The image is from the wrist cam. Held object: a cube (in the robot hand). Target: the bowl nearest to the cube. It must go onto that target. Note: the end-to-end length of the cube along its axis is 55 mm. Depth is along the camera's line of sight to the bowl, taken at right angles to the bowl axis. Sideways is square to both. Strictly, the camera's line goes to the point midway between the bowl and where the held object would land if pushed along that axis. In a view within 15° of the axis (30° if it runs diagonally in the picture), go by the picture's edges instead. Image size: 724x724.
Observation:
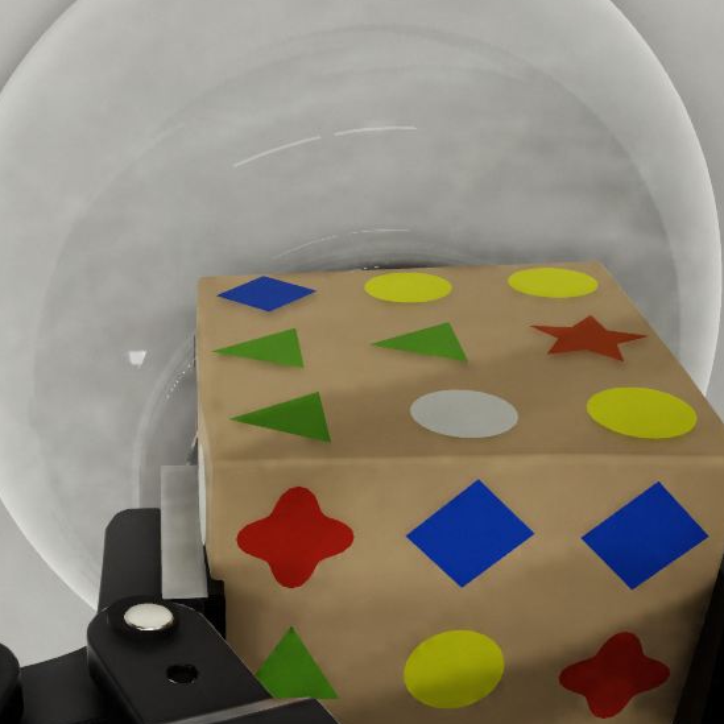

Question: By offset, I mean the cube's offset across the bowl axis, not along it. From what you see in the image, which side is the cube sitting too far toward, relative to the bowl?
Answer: The right
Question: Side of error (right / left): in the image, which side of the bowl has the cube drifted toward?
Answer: Right
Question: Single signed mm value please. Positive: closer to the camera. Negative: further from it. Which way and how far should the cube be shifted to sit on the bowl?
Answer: -11.6
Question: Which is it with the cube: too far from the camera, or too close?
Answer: Too close to the camera, 11.6 mm.
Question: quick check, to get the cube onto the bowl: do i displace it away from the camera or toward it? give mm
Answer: away from the camera, 11.6 mm
